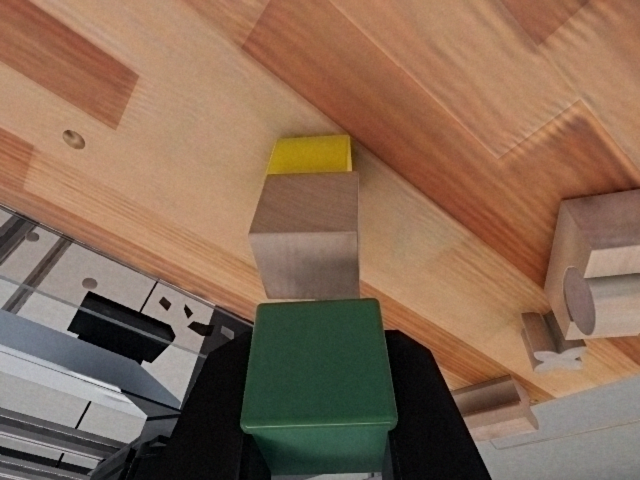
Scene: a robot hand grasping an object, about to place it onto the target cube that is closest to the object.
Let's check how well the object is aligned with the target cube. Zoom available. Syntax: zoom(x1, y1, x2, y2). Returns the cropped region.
zoom(130, 110, 500, 480)
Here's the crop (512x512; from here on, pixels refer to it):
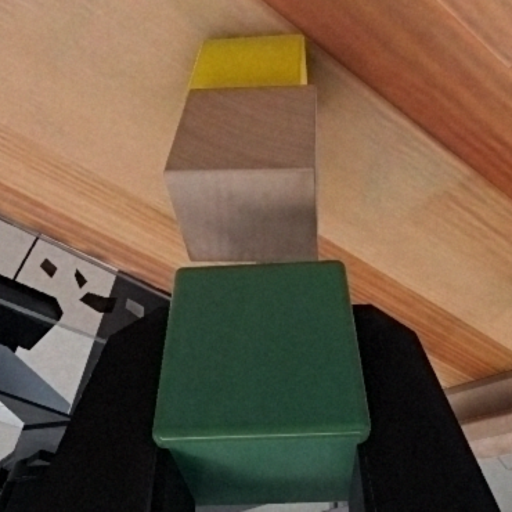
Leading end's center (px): (264, 309)
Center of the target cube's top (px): (245, 222)
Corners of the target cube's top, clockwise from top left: (161, 173), (315, 171), (318, 265), (189, 264)
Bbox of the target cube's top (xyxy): [161, 171, 318, 265]
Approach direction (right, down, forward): [0.08, -0.70, 0.71]
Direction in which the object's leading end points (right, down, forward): [-0.01, -0.68, 0.73]
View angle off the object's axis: 57 deg
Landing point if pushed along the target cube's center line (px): (271, 231)
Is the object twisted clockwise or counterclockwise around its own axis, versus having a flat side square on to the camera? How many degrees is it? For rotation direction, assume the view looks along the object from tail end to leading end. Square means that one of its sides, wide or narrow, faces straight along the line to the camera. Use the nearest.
3 deg counterclockwise
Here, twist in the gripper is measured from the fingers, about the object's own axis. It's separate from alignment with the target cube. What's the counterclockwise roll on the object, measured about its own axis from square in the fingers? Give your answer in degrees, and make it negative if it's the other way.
0
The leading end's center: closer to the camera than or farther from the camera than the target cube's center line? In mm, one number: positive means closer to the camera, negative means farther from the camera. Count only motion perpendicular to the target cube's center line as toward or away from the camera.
-1.8
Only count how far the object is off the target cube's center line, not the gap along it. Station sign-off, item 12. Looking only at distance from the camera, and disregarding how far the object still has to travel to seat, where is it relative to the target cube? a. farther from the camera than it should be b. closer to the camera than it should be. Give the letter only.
a
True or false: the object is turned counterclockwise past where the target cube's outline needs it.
False
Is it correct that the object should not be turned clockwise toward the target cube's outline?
Yes
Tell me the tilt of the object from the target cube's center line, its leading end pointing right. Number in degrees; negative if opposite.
-5
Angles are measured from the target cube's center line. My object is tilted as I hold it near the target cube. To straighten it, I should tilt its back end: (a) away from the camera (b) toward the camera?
a
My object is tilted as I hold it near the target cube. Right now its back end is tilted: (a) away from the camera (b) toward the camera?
b
